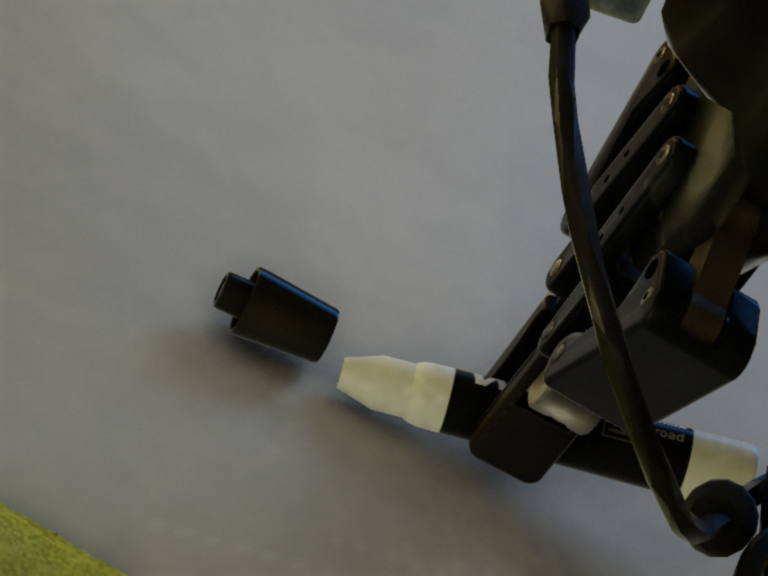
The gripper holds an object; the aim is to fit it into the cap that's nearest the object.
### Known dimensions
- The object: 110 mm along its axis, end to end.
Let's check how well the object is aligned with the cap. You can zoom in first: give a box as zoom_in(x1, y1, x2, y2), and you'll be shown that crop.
zoom_in(230, 230, 520, 520)
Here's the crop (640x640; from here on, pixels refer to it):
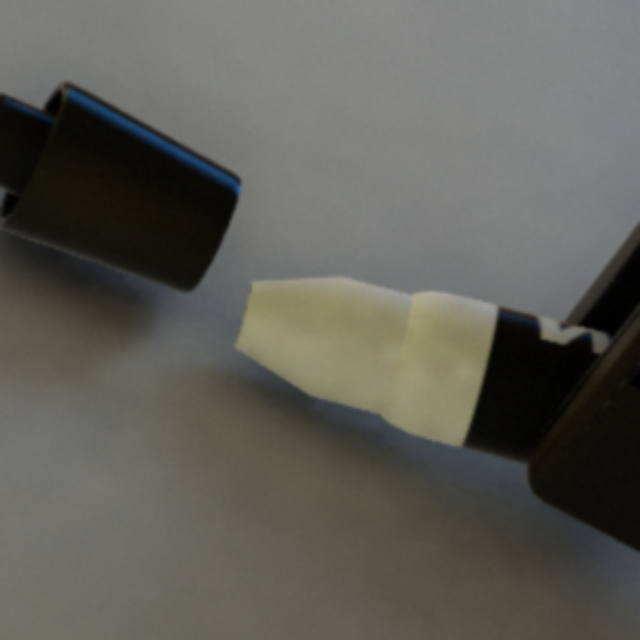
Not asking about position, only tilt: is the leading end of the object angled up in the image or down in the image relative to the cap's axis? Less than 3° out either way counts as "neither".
Down
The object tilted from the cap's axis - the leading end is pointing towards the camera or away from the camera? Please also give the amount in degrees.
Away, 8°
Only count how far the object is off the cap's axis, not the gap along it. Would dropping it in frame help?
No
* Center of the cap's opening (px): x=211, y=234
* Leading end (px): x=243, y=314
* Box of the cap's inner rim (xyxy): [184, 177, 238, 290]
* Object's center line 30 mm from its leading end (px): x=490, y=379
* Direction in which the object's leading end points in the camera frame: [-0.97, -0.26, -0.03]
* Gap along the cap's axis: 6.8 mm
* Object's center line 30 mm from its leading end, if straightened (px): x=472, y=417
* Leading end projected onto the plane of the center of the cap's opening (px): x=191, y=291
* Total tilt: 12°
